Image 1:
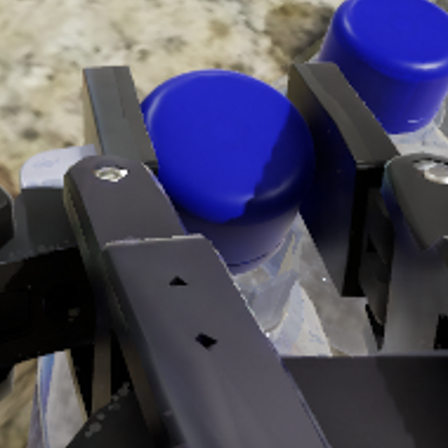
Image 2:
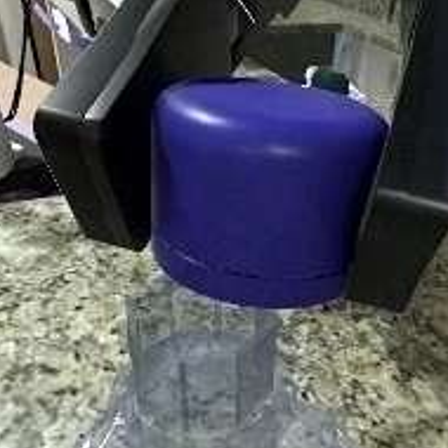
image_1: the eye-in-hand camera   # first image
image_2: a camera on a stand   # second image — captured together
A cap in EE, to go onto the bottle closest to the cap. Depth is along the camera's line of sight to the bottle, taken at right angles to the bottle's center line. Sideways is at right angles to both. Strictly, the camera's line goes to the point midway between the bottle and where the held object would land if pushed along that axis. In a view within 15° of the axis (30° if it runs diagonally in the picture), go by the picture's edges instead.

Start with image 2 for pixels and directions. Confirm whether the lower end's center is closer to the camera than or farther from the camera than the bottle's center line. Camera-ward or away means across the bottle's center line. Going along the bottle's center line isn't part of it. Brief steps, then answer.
Image 2: lower end at (259, 252), bottle at (201, 310)
Image 1: lower end at (204, 200), bottle at (239, 236)
Let g be the gap along the axis, d the offset away from image 2's camera, and s the offset to the right in image 2
s ≈ 8.5 mm
In image 2 it looks 7.7 mm out along the axis: 0.78 g + 0.62 d - 0.04 s = 7.7
In image 1 it looks 3.6 mm out along the axis: 0.62 g - 0.57 d - 0.53 s = 3.6
Solving: g = 11.6 mm, d = -1.6 mm
Answer: Closer

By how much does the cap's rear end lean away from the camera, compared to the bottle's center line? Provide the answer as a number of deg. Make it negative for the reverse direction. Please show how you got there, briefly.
Lower end at (259, 252)
20 mm back along its center line: (277, 102)
If it were straight, that would be at (266, 105)
The difference has a component of 5.3 px farther from the camera
At about 2.75 px/mm, that's 5.3 / 2.75 = 1.9 mm
Its rear end leans asin(1.9 / 20) = 5° that way, so its lower end points closer to the camera
Answer: 5

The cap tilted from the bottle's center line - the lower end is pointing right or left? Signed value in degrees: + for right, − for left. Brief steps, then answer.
Lower end at (259, 252)
20 mm back along its center line: (277, 102)
If it were straight, that would be at (266, 105)
The difference has a component of 12.1 px right
At about 8.51 px/mm, that's 12.1 / 8.51 = 1.4 mm
Its rear end leans asin(1.4 / 20) = 4° that way, so its lower end points left
Answer: -4

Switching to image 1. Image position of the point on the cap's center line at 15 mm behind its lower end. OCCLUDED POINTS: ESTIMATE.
(219, 151)

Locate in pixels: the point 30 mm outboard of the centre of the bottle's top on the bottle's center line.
(278, 126)

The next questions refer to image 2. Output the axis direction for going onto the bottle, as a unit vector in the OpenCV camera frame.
[-0.07, 0.78, 0.62]

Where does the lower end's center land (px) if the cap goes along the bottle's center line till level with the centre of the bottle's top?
(256, 316)

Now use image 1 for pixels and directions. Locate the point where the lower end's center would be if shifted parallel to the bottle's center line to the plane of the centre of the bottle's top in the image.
(192, 239)

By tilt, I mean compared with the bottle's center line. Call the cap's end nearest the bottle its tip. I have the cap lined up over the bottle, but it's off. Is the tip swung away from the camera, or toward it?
Away from the camera.

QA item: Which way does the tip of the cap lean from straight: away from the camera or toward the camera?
The tip leans 7° away from the camera.
